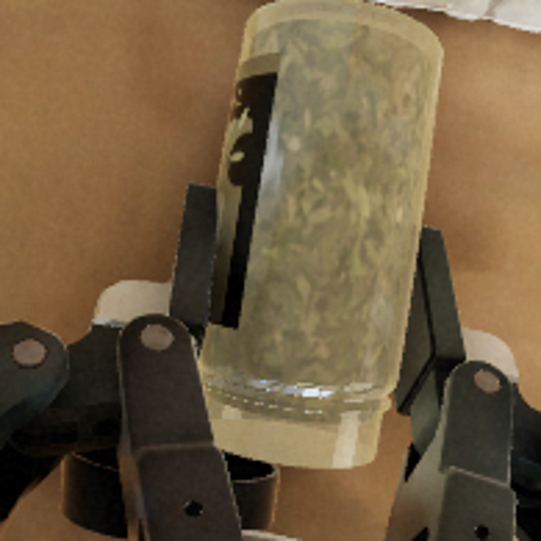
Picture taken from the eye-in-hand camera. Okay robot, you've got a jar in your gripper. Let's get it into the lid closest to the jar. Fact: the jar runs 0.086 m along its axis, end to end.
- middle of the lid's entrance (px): (172, 456)
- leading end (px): (284, 441)
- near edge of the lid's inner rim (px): (160, 477)
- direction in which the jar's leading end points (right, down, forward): [-0.15, 0.99, -0.02]
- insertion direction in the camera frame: [-0.12, 0.99, -0.09]
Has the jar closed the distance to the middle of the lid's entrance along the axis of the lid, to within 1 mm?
no
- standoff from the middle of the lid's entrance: 6 mm
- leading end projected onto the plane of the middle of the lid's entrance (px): (280, 468)
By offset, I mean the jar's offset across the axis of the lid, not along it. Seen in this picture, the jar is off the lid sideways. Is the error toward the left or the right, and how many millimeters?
Toward the right, 22 mm
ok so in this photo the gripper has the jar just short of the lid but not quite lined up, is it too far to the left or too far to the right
too far to the right
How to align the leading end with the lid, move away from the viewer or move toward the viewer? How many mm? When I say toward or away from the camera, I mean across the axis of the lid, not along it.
Hard to tell from this view: probably between 9 mm toward and 4 mm away. A closer look or another angle would help.
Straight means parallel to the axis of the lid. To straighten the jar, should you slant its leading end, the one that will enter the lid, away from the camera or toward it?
toward
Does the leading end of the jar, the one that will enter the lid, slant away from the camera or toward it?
away
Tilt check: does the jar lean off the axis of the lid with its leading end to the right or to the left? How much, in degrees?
1° left
